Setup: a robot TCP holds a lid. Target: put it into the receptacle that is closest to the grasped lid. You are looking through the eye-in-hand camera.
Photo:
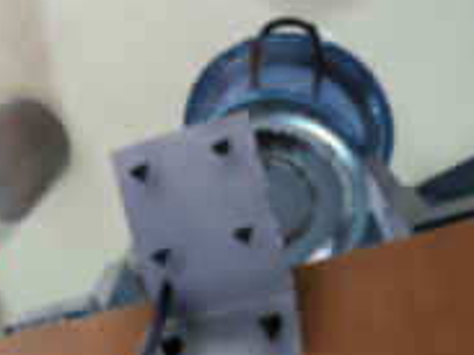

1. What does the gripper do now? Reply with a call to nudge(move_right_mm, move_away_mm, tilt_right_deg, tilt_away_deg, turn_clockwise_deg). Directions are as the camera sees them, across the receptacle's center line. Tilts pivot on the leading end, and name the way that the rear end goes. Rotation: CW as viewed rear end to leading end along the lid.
nudge(2.0, -4.4, -7, 4, 0)
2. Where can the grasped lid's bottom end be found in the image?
(263, 201)
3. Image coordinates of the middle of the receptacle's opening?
(274, 182)
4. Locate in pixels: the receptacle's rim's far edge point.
(255, 253)
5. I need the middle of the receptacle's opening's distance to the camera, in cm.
19.5 cm
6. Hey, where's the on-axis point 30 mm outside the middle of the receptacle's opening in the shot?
(263, 224)
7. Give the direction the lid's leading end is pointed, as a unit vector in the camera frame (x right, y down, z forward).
[-0.07, -0.49, 0.87]
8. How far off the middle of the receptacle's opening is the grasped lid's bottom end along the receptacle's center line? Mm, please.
8 mm
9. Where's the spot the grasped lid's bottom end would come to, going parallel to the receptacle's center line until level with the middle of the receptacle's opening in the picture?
(266, 191)
